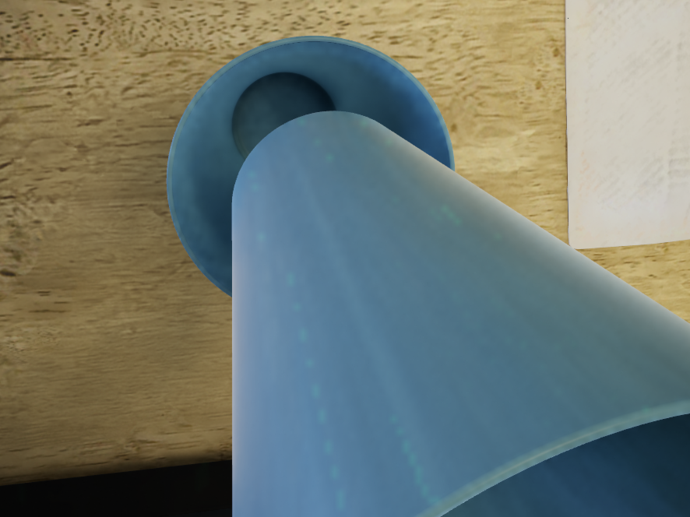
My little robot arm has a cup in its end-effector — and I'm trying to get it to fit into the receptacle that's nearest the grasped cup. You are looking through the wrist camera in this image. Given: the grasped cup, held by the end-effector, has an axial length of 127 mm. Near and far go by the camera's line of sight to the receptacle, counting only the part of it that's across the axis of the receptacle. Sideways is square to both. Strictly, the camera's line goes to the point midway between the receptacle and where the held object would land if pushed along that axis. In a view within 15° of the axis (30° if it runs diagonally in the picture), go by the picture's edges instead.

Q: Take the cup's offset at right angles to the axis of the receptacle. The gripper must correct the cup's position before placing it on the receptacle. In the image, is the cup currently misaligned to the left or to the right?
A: To the right
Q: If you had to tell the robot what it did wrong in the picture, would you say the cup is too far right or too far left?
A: I'd say it's too far right.
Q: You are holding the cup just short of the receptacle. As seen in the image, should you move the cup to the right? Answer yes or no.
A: No
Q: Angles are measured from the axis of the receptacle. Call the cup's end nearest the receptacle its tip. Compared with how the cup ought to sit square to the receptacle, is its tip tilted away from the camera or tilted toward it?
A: Toward it
